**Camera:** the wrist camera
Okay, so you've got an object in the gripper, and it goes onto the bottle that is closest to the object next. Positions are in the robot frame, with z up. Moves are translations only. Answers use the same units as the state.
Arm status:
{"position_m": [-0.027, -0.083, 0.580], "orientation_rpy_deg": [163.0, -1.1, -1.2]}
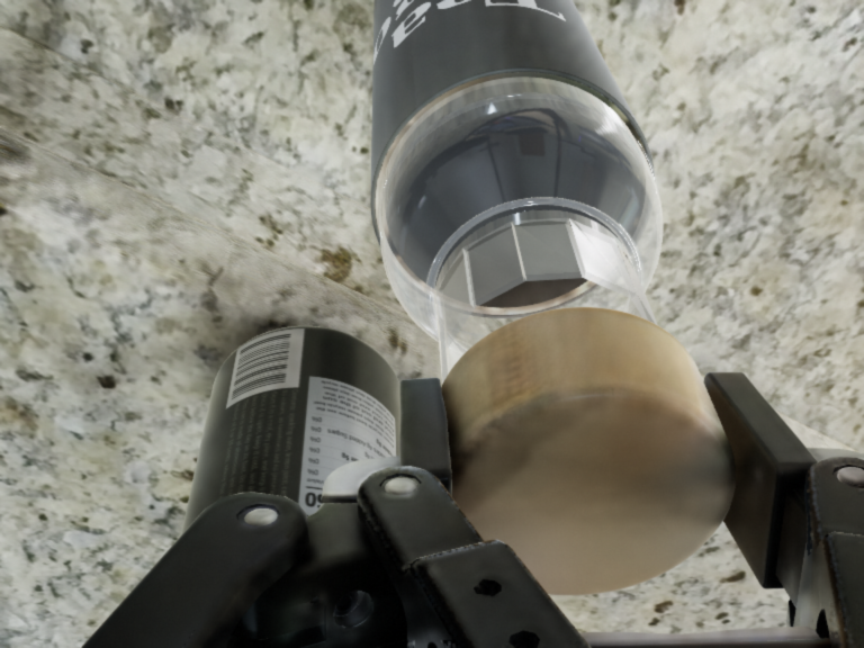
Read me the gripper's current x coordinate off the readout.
-0.027 m

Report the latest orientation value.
[163.0, -1.1, -1.2]

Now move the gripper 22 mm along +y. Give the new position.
[-0.027, -0.061, 0.580]
